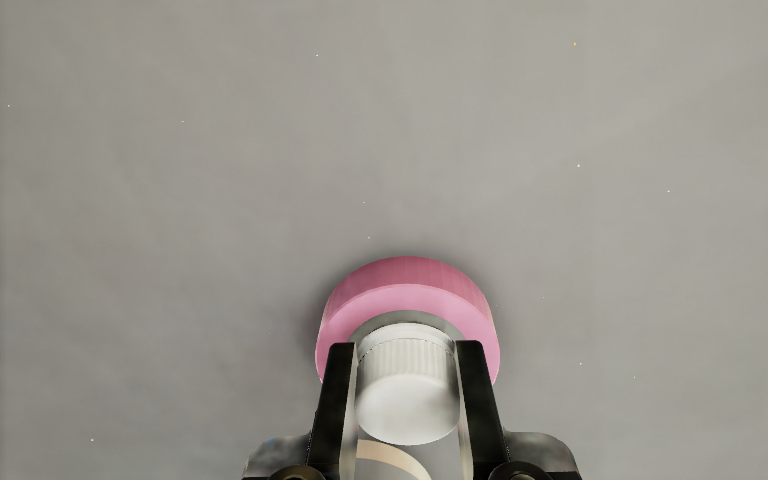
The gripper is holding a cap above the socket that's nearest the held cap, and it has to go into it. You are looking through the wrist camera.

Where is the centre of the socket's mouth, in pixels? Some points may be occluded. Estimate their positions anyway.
(407, 363)
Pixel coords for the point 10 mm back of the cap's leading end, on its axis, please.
(407, 392)
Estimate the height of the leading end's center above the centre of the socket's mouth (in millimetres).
9.8
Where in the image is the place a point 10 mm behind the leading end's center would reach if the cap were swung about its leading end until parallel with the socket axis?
(407, 388)
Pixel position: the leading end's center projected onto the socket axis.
(407, 388)
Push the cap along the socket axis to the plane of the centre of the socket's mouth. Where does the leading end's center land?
(406, 337)
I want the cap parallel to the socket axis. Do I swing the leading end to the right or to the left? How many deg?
0.7° right
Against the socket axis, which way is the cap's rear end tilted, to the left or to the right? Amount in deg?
0.7° right
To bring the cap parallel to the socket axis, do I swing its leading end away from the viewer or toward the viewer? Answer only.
away
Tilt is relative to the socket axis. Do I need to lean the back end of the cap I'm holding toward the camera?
Yes.
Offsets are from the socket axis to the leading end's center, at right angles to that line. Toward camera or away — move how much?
9.2 mm away from the camera.
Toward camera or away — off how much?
9.2 mm toward the camera.
